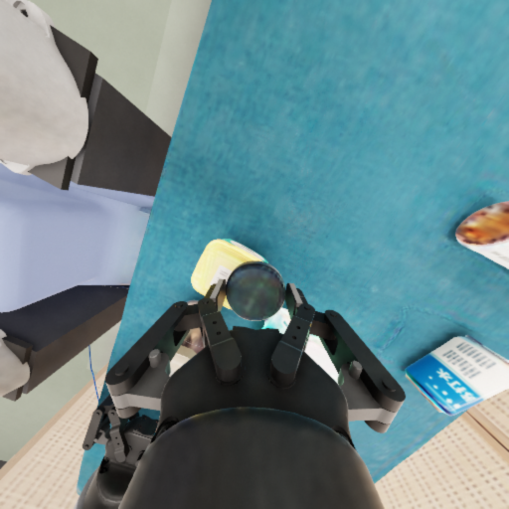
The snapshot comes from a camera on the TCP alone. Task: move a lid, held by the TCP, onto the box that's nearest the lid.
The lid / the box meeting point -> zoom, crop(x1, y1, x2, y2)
crop(140, 140, 380, 380)
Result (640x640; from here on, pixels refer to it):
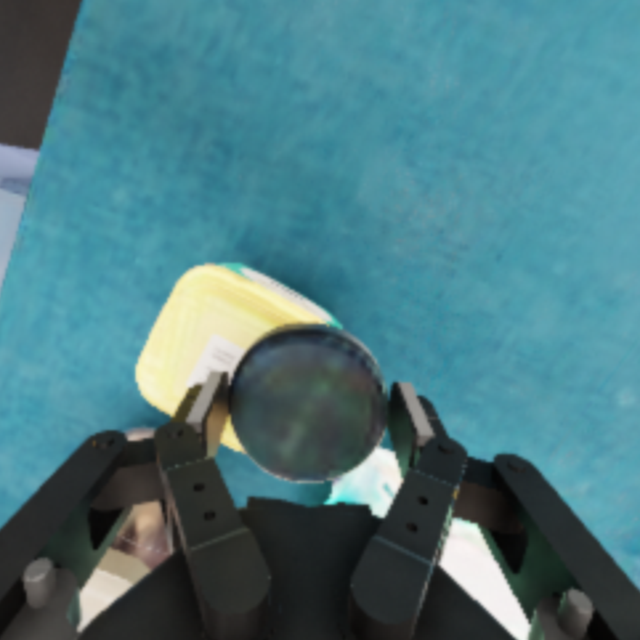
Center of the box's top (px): [244, 379]
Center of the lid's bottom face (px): [307, 396]
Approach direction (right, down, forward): [0.03, -0.26, 0.96]
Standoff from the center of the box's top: 2.0 mm
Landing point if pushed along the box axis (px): [307, 394]
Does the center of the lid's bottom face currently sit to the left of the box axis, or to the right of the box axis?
Right
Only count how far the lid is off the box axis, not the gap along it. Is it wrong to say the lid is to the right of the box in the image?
No
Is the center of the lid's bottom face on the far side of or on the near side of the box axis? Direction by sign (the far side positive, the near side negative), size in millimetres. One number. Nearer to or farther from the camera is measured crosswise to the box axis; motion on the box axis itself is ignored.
+0.9
